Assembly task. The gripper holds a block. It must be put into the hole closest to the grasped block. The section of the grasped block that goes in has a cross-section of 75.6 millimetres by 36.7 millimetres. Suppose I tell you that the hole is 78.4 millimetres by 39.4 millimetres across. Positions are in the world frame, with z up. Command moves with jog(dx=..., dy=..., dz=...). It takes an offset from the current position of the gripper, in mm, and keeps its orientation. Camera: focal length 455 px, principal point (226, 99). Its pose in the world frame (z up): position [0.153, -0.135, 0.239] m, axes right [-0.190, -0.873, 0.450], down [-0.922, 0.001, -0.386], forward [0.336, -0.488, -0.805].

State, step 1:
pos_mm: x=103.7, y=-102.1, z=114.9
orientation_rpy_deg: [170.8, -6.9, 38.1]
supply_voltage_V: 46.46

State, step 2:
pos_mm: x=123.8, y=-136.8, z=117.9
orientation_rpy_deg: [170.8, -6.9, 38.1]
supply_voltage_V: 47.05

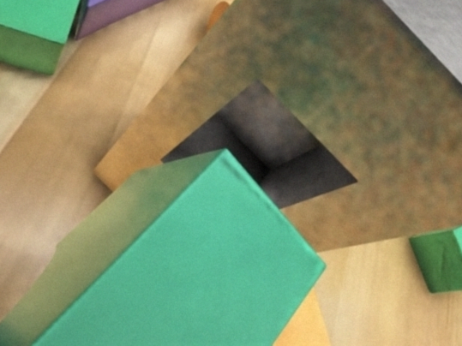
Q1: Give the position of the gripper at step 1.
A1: x=103.7, y=-102.1, z=114.9
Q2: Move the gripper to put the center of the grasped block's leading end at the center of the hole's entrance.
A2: jog(dx=12.3, dy=-17.2, dz=-8.3)
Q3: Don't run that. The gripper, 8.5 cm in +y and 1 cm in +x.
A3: jog(dx=10.0, dy=85.0, dz=0.0)
